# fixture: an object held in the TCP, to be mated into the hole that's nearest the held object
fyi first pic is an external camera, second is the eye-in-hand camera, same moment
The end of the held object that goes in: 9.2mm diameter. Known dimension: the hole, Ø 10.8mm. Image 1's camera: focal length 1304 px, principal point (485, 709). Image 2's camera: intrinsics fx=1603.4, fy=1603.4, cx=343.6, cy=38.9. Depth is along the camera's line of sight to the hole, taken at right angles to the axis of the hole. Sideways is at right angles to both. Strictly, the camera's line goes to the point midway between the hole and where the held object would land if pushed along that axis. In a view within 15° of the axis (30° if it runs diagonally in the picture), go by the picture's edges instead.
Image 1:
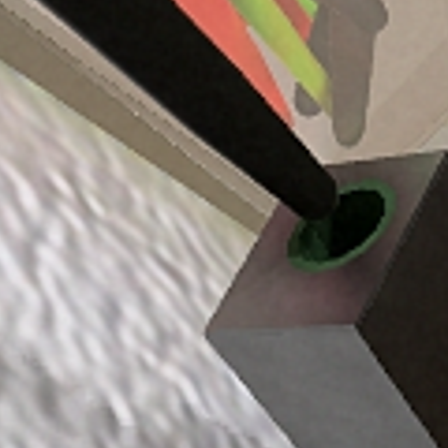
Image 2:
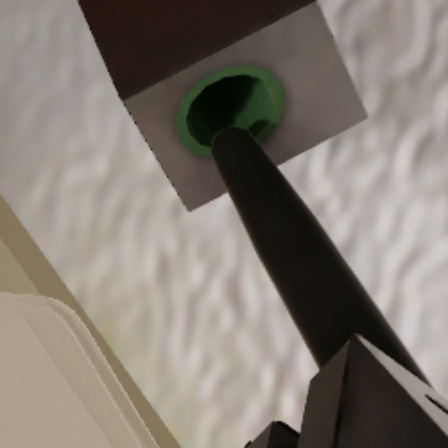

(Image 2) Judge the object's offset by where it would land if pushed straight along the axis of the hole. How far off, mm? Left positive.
2 mm
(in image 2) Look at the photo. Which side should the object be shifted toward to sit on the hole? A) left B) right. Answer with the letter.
B
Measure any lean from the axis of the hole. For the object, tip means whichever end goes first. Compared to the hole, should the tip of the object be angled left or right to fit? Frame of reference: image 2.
Right.
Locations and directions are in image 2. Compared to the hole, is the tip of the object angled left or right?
Left.
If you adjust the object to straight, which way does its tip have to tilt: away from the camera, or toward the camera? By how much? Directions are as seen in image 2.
Away from the camera, 15 degrees
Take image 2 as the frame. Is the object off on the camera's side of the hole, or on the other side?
the other side
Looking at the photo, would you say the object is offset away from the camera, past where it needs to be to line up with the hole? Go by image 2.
Yes
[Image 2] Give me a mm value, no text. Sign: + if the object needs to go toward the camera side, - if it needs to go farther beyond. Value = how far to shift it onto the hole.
2
